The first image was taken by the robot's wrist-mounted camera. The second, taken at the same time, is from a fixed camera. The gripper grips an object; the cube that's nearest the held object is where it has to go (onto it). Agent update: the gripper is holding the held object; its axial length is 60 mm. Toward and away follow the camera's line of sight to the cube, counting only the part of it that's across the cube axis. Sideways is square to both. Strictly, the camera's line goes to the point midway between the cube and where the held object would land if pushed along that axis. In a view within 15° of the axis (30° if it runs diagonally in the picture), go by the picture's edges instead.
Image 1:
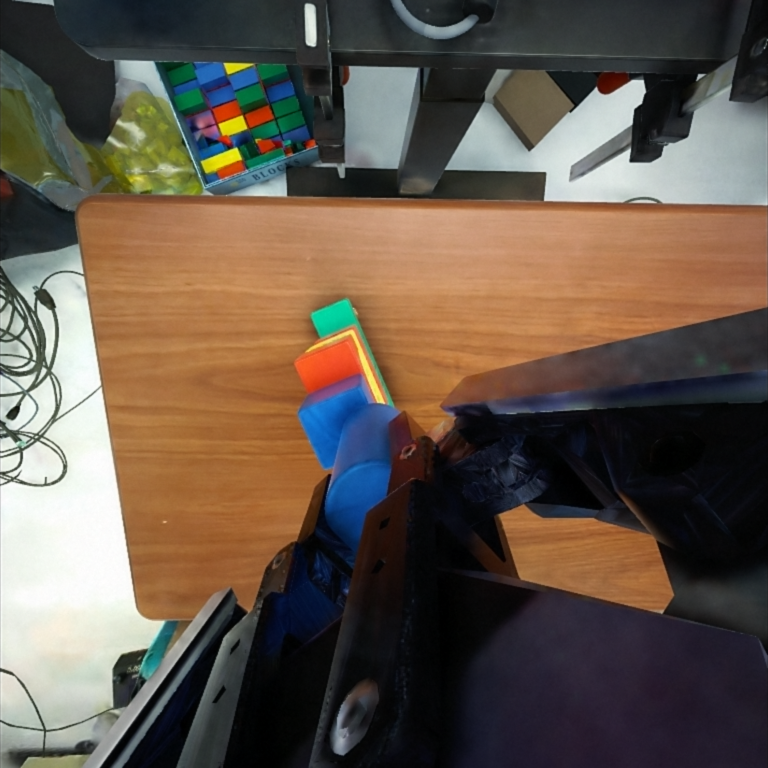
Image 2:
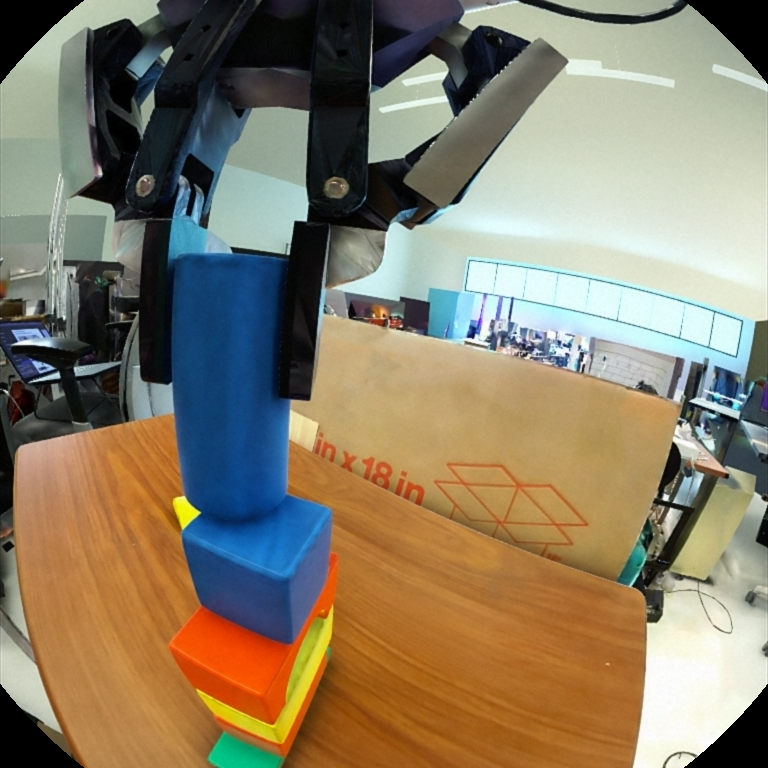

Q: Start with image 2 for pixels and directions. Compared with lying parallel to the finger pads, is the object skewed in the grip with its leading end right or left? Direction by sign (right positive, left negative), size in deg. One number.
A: 0
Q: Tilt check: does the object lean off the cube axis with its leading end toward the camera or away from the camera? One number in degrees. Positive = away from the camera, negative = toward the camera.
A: 1
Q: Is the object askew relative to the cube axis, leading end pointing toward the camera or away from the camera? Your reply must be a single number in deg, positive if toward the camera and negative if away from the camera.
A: -1
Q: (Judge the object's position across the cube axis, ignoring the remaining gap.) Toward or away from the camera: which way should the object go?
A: Toward the camera
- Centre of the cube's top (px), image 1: x=341, y=430
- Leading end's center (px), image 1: x=376, y=436
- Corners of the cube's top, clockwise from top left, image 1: x=294, y=412, x=360, y=385, x=387, y=446, x=323, y=472
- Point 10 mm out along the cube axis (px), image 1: x=339, y=438
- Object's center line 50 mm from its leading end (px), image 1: x=376, y=492
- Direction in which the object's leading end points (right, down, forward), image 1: [-0.02, -0.21, 0.98]
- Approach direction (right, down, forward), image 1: [-0.04, -0.22, 0.97]
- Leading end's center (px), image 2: x=235, y=486
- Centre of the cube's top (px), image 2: x=258, y=519
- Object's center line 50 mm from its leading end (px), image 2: x=235, y=301
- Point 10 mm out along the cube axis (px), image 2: x=256, y=486
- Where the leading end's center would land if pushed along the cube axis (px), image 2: x=235, y=488
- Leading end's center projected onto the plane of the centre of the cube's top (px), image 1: x=376, y=436
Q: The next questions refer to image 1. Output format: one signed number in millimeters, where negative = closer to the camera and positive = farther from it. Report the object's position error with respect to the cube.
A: 1.6
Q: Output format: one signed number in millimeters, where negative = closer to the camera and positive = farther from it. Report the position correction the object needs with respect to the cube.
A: -1.6
